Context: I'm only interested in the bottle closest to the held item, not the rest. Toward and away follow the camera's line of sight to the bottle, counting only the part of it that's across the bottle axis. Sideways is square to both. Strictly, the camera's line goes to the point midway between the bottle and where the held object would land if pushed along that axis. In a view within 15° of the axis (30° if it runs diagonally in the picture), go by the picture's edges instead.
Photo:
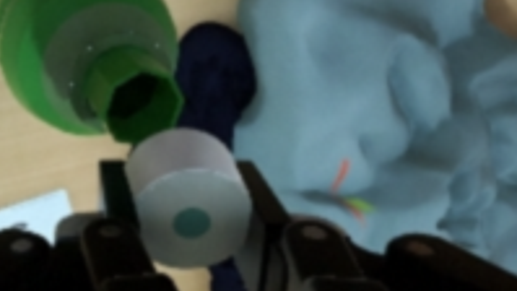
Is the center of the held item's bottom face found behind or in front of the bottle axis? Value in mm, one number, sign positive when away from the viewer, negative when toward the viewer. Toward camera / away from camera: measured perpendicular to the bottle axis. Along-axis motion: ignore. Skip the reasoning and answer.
13.7

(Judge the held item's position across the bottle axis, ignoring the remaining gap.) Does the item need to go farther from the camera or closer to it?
Closer to the camera, by 13.7 mm.

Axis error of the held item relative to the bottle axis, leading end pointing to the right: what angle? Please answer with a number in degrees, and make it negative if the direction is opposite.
13.0

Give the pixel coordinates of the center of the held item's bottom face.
(177, 175)

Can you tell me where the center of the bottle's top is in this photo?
(142, 108)

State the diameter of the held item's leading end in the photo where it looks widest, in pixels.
113 px

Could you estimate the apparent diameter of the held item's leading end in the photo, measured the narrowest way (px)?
92 px

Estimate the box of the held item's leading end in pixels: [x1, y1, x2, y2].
[122, 127, 233, 220]

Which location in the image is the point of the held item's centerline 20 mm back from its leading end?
(191, 221)

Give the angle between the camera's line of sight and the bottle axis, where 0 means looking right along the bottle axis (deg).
30.8°

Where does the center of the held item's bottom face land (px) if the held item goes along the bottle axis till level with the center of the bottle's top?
(156, 149)

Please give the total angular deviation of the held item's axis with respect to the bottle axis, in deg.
14.1°
